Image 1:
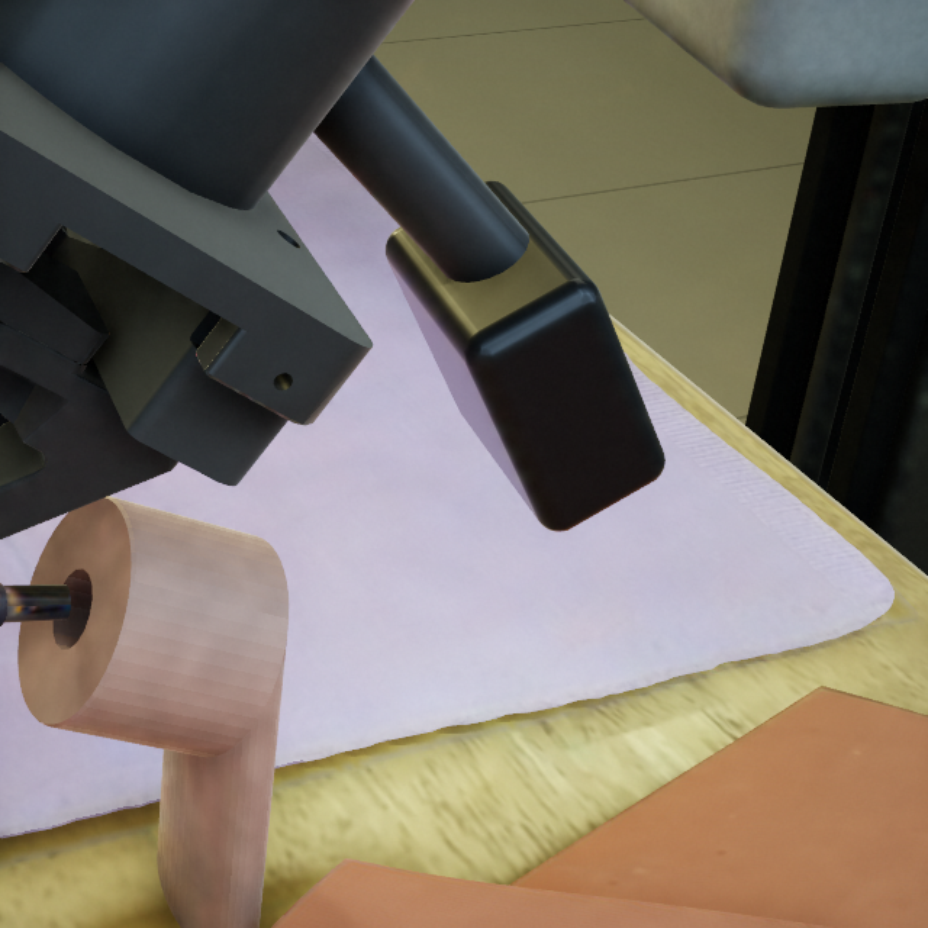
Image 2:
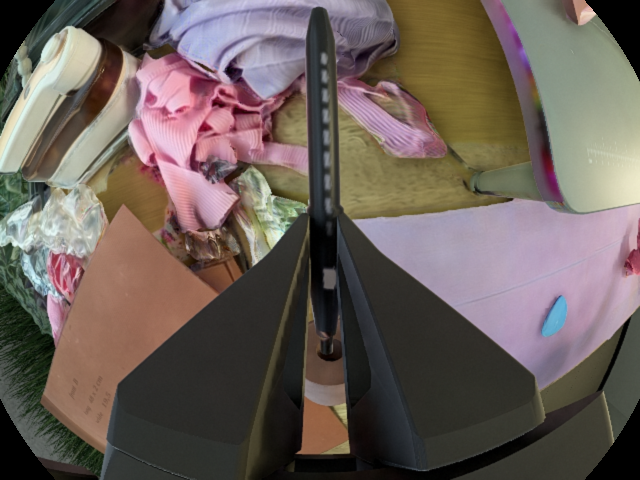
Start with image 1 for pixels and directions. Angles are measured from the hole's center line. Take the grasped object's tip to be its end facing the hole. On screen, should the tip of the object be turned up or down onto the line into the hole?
down
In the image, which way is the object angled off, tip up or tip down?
Tip up
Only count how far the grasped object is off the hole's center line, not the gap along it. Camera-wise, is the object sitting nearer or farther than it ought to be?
nearer
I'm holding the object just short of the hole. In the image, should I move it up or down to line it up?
down
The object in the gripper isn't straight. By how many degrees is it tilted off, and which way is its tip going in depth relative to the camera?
9°, tip toward the camera
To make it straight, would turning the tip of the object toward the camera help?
No
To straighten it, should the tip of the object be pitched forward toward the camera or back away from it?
The tip should be pitched back away from the camera.
